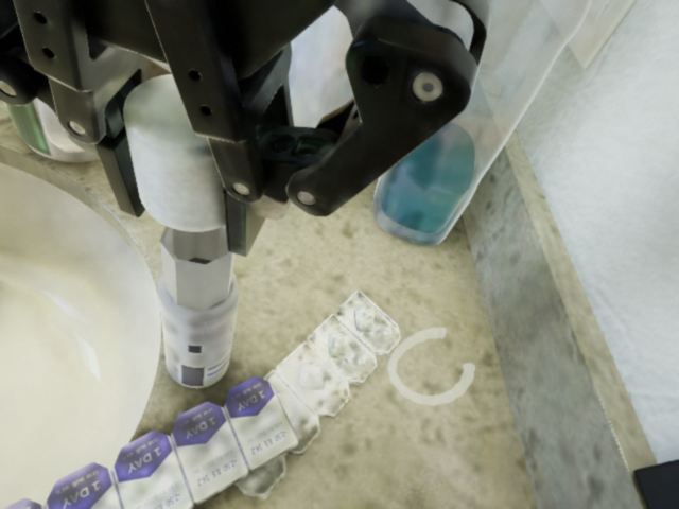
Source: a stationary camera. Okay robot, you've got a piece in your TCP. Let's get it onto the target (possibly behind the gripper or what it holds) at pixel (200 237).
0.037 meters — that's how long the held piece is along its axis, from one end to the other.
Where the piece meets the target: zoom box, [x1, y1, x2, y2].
[70, 80, 340, 350]
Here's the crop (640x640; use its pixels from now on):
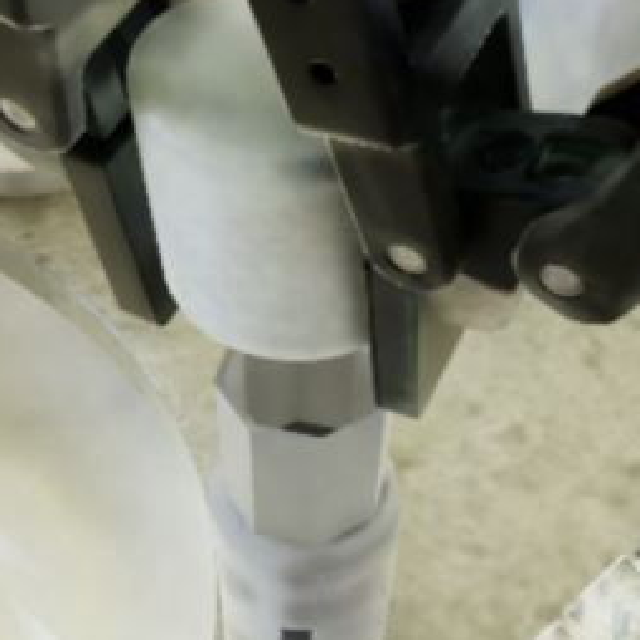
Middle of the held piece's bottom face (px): [295, 271]
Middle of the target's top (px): [309, 372]
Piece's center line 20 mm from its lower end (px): [289, 172]
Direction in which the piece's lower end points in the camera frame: [-0.21, 0.55, 0.80]
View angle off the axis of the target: 39°
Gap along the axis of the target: 2.83 cm
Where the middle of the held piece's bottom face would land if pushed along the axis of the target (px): [294, 389]
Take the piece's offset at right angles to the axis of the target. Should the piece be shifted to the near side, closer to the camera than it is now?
No
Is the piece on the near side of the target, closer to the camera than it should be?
Yes
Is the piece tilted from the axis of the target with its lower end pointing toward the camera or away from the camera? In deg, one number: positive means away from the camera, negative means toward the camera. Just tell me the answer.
3
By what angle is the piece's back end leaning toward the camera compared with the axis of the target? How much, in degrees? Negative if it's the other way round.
3
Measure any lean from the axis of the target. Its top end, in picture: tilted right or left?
left
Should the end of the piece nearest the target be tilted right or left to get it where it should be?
left
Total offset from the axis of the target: 0.43 cm
